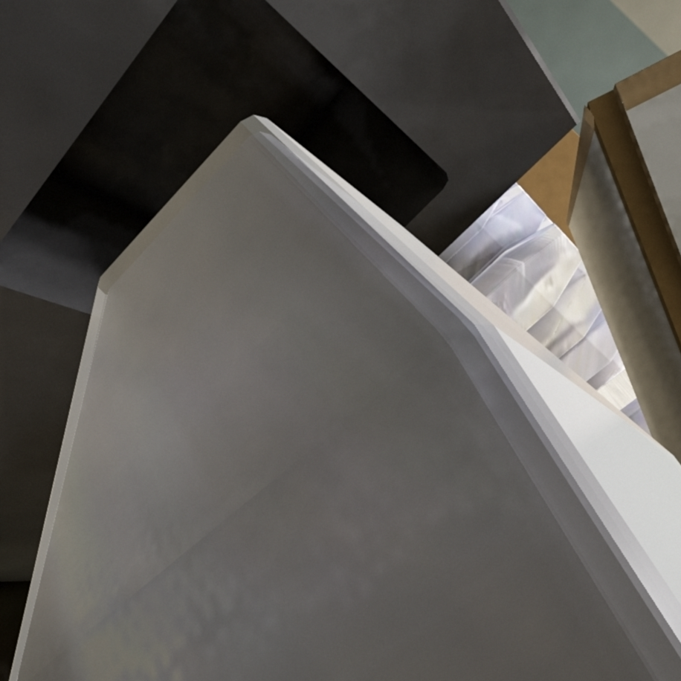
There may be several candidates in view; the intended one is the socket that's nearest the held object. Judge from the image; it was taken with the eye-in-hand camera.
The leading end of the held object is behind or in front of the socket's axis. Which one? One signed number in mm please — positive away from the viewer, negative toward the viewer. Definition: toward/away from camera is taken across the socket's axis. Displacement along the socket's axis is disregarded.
1.0

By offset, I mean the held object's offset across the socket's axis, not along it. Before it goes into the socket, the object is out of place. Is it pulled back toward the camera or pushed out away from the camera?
Pushed out

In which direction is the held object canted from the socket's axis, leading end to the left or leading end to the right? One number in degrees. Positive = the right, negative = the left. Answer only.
3

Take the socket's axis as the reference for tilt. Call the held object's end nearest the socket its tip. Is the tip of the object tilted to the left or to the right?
The tip is tilted to the right.

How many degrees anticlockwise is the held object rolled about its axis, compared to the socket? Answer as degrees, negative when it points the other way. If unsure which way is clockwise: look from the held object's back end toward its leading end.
-1

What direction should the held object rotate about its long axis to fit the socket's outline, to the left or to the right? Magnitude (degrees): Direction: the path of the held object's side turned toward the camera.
1 degree left
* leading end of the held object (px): [263, 257]
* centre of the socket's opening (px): [245, 221]
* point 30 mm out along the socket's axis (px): [336, 393]
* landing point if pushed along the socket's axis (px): [246, 227]
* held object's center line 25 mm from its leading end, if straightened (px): [342, 406]
